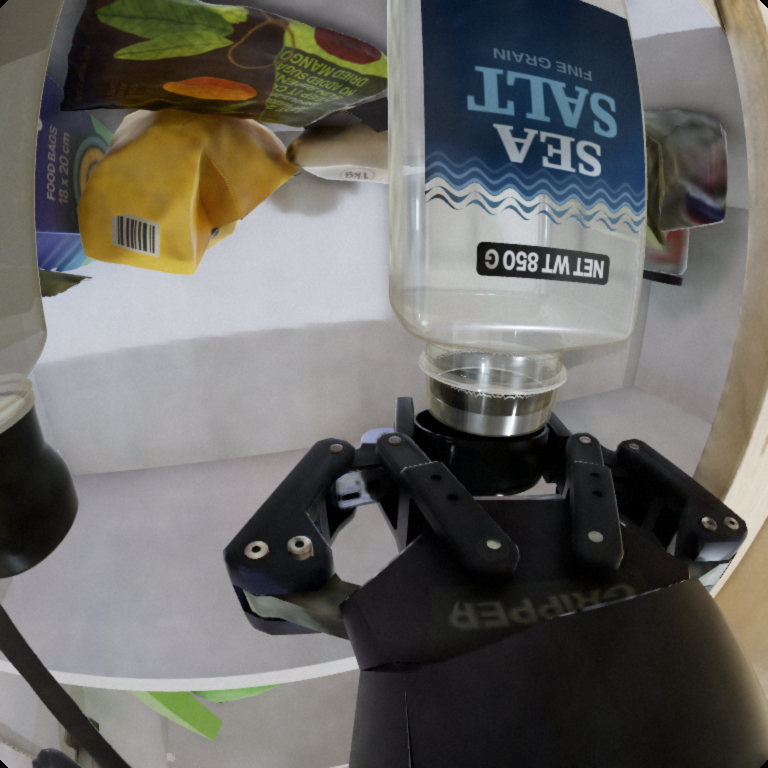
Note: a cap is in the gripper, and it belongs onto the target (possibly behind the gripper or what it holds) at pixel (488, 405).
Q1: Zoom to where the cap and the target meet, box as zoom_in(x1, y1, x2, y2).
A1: zoom_in(370, 290, 640, 560)
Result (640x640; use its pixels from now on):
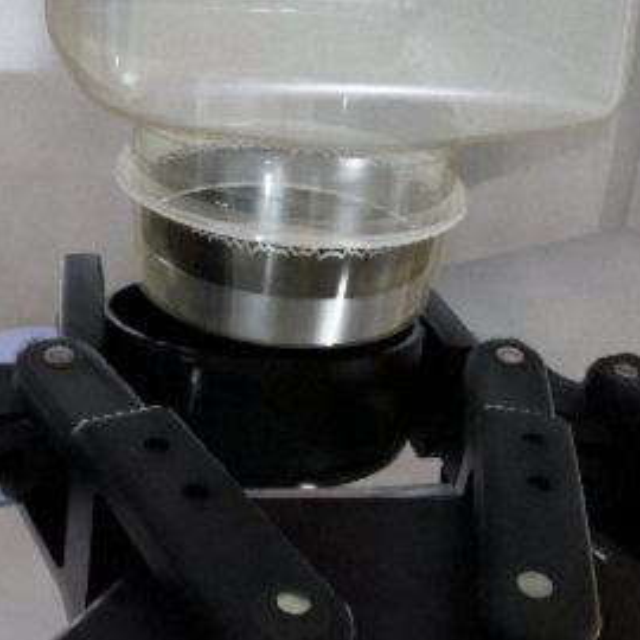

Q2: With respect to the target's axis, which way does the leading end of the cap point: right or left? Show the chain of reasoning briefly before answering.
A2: Leading end at (262, 309)
20 mm back along its center line: (251, 419)
If it were straight, that would be at (249, 409)
The difference has a component of 4.0 px right
At about 5.65 px/mm, that's 4.0 / 5.65 = 0.7 mm
Its back end leans asin(0.7 / 20) = 2° that way, so its leading end points left
Answer: left

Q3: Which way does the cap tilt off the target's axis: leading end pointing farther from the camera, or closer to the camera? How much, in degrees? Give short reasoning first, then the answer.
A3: Leading end at (262, 309)
20 mm back along its center line: (251, 419)
If it were straight, that would be at (249, 409)
The difference has a component of 11.9 px closer to the camera
At about 3.15 px/mm, that's 11.9 / 3.15 = 3.8 mm
Its back end leans asin(3.8 / 20) = 11° that way, so its leading end points farther from the camera
Answer: 11° farther
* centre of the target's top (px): (281, 274)
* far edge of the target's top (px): (286, 221)
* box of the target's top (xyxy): [133, 219, 425, 349]
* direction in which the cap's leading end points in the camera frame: [0.02, -0.98, -0.19]
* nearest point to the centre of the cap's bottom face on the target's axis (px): (276, 311)
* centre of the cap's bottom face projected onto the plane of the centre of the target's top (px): (266, 272)
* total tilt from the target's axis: 11°
